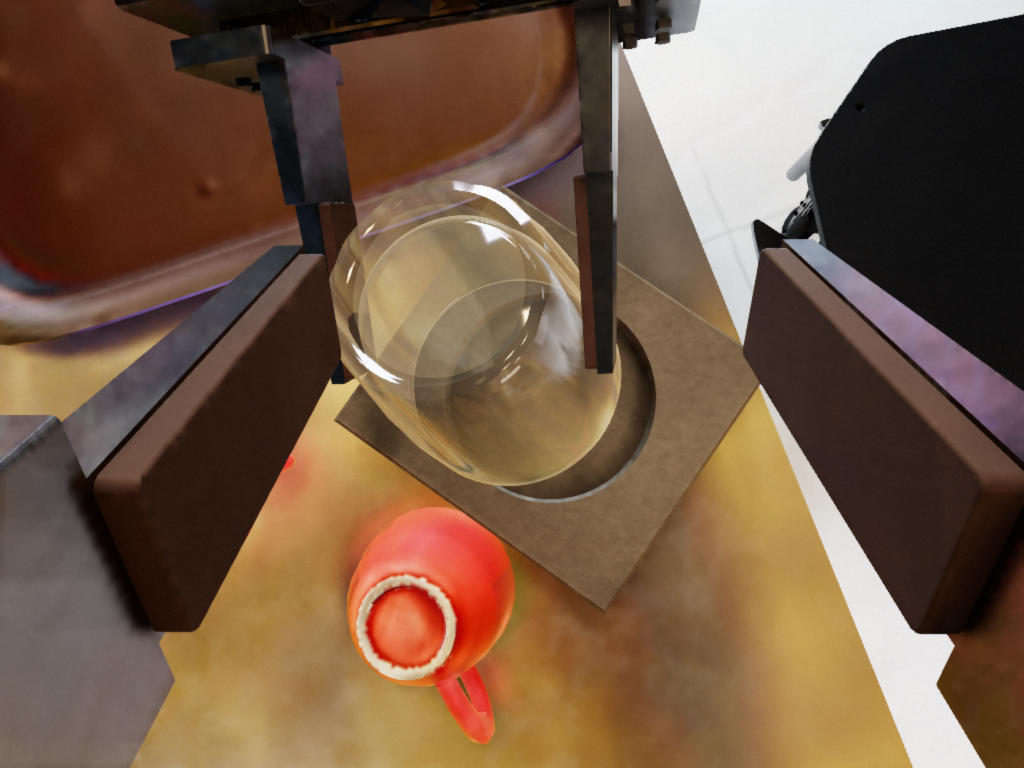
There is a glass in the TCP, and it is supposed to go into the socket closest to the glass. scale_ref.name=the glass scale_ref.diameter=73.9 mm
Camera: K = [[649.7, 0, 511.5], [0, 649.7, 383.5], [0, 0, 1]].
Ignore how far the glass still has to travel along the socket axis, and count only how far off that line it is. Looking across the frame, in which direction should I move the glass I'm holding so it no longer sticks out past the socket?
To the right.
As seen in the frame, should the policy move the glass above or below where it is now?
Below
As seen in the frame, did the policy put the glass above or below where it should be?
Above
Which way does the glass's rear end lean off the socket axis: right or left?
Left
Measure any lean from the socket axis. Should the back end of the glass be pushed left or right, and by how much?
Right, 10.8°
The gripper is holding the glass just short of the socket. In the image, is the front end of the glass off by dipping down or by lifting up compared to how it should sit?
down
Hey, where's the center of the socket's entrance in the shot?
x=550, y=396
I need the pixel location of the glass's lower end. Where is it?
x=511, y=377
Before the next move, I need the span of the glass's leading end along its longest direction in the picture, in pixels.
217
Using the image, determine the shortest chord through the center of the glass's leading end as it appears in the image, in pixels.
203
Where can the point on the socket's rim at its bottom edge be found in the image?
x=550, y=502
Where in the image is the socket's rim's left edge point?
x=445, y=396
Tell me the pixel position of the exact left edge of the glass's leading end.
x=409, y=382
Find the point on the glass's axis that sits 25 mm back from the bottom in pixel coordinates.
x=493, y=355
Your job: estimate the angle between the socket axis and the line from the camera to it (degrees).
3.7
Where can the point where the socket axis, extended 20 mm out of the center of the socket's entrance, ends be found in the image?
x=551, y=393
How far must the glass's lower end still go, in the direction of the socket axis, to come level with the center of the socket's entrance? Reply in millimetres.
Unclear when looking along the axis: probably 9 to 33 mm. A look from the side would help.
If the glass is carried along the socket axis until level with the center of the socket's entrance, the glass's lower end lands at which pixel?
x=512, y=380
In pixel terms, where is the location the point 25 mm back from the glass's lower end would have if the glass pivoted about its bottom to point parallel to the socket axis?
x=508, y=369
